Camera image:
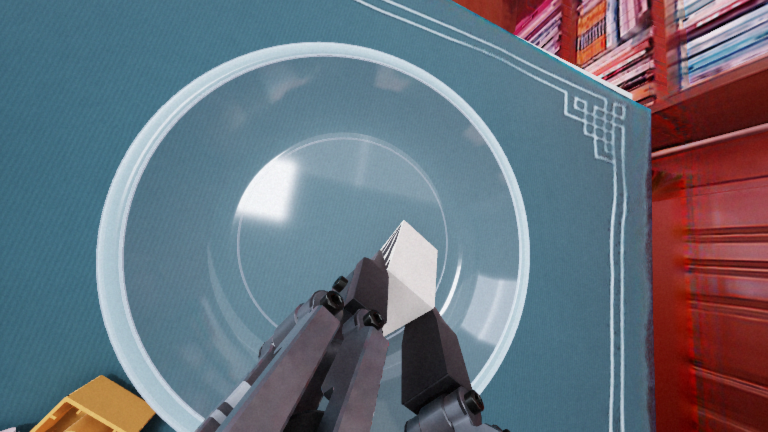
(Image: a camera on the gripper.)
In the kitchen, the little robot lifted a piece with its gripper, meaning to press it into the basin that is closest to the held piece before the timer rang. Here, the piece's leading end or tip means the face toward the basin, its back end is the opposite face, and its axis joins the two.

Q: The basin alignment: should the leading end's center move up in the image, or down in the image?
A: up
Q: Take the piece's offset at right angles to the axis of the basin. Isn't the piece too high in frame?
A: No
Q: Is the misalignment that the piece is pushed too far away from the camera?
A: Yes
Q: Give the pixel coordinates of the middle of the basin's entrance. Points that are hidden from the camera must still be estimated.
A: [368, 235]
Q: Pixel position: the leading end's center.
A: [388, 278]
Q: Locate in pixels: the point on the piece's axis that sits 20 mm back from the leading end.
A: [402, 284]
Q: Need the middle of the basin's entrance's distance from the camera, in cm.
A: 13.8 cm
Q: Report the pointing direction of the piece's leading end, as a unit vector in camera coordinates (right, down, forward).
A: [-0.30, 0.10, 0.95]
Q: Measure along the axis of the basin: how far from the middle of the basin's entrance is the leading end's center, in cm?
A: Hard to tell from nearly end-on: roughly 0.00 to 0.50 cm. A look from the side would help.
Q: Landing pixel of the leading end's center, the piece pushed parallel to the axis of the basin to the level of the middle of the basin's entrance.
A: [386, 277]
